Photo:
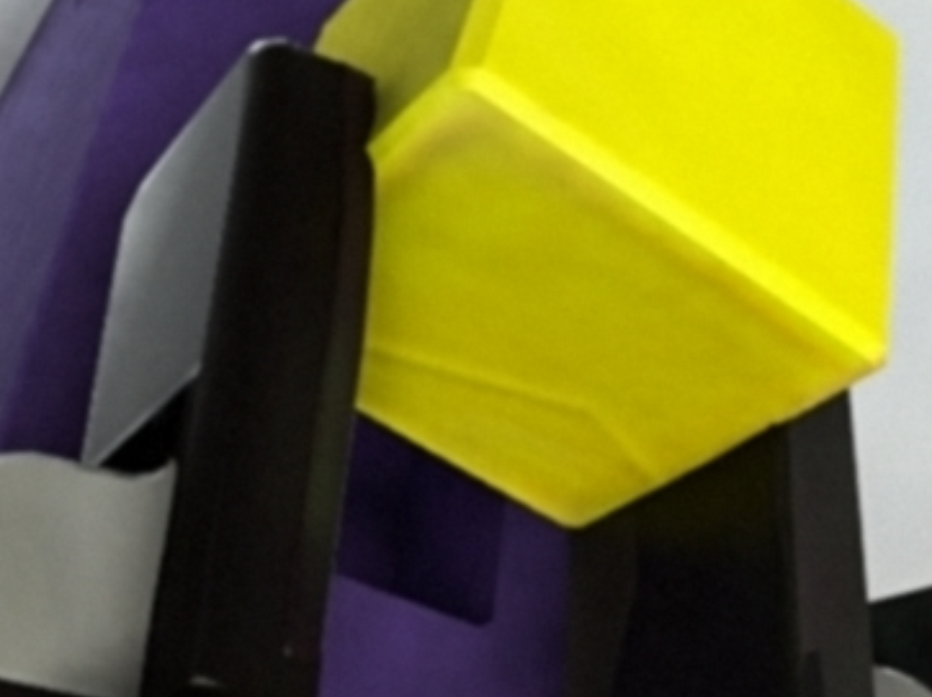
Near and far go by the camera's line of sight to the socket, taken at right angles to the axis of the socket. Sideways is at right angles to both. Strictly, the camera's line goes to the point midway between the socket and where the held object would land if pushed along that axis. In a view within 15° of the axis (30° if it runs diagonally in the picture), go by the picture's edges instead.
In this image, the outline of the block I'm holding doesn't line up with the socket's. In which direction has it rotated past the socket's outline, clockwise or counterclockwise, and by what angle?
Clockwise, 7°.

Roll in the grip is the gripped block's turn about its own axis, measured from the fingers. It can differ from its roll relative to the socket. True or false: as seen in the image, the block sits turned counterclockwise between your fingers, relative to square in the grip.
False

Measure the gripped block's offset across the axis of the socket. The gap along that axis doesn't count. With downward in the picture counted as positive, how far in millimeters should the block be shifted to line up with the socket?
+2 mm

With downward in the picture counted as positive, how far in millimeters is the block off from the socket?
-2 mm

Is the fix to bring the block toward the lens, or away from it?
Toward the lens, 2 mm.

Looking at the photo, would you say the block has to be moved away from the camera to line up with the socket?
No
